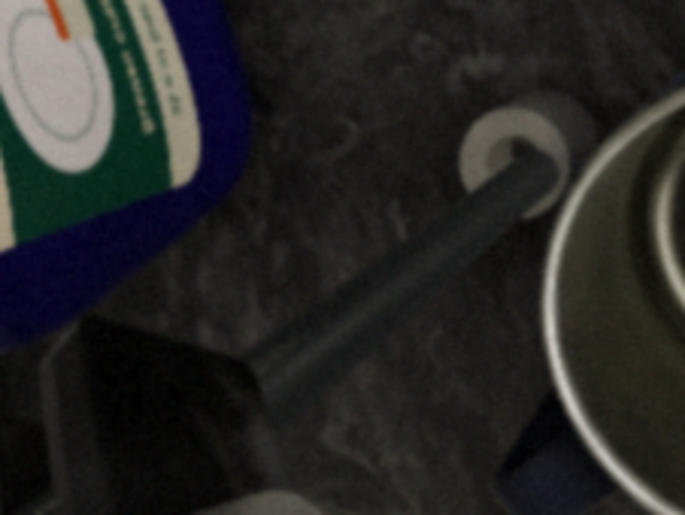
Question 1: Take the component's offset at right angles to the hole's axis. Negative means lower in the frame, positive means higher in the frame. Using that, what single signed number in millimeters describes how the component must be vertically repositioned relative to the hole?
+1 mm

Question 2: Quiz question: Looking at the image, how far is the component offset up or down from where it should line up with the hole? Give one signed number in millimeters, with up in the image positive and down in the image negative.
-1 mm

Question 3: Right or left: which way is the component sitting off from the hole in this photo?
right

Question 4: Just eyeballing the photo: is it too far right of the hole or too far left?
It's too far right.

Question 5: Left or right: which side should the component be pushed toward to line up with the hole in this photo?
left
